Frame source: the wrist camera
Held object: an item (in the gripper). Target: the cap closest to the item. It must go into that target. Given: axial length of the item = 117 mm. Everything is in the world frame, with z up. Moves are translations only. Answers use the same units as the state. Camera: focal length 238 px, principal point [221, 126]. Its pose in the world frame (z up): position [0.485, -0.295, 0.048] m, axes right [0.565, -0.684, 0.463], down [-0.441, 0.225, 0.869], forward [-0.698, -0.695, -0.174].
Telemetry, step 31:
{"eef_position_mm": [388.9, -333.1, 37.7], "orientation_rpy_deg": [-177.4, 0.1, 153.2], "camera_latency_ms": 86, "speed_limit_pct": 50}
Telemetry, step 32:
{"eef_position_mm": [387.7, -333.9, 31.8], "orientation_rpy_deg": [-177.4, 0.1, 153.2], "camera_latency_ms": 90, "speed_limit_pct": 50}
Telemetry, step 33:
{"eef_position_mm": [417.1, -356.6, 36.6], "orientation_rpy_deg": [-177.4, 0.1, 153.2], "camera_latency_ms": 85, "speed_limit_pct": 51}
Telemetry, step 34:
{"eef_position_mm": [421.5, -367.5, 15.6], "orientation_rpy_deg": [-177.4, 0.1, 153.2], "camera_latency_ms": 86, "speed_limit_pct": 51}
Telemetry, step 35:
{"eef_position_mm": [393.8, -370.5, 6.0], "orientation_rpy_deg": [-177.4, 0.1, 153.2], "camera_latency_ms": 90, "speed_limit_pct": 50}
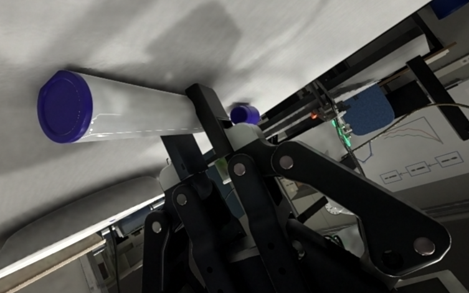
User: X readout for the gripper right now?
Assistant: 393.8 mm
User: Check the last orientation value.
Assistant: [-177.4, 0.1, 153.2]
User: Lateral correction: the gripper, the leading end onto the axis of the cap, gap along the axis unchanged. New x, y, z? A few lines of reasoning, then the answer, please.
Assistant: Now at [393.8, -370.5, 6.0]
Move by [3.2, -1.4, -0.2]
x: 393.8 + 3.2 = 397.0
y: -370.5 - 1.4 = -371.9
z: 6.0 - 0.2 = 5.8
Final answer: [397.0, -371.9, 5.8]
